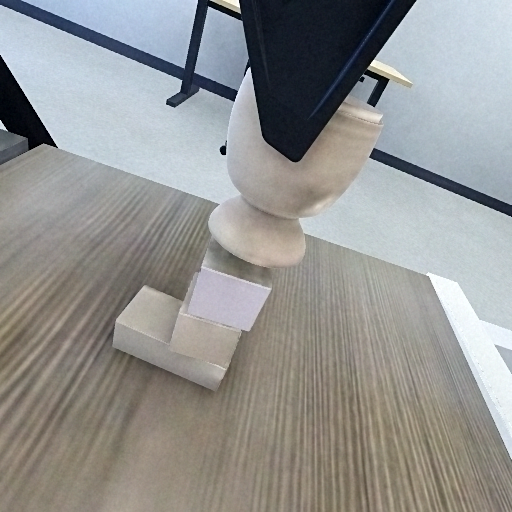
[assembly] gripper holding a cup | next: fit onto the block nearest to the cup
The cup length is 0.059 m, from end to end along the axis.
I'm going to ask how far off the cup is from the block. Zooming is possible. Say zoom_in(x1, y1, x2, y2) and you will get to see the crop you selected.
zoom_in(110, 120, 320, 330)
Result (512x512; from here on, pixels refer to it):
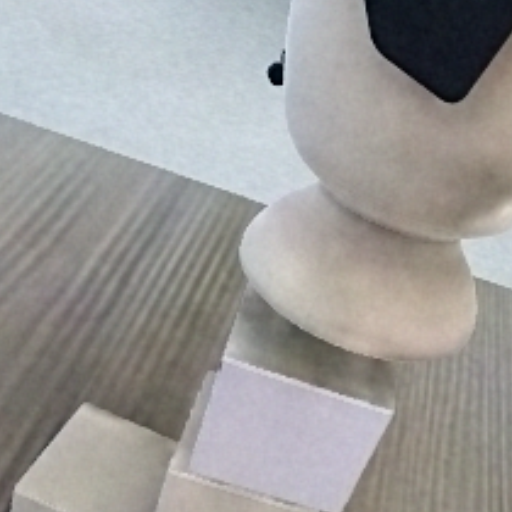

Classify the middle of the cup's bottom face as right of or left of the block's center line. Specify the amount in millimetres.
3 mm right

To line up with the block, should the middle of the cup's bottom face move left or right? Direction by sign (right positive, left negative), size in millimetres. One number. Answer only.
-3

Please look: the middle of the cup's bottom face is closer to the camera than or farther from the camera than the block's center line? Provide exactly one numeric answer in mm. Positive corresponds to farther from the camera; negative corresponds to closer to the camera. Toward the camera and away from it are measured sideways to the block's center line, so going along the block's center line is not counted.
0

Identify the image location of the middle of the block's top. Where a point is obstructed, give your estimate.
[322, 329]

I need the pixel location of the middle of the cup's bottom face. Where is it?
[357, 285]

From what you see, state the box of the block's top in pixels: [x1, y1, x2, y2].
[222, 257, 404, 411]

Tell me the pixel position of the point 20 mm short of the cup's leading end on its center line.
[401, 179]

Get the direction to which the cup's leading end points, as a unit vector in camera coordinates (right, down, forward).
[-0.34, 0.79, 0.52]

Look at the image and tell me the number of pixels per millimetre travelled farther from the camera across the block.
3.4

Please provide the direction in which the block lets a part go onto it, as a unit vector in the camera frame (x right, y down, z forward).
[-0.33, 0.74, 0.59]

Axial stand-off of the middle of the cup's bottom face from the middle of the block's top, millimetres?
12 mm
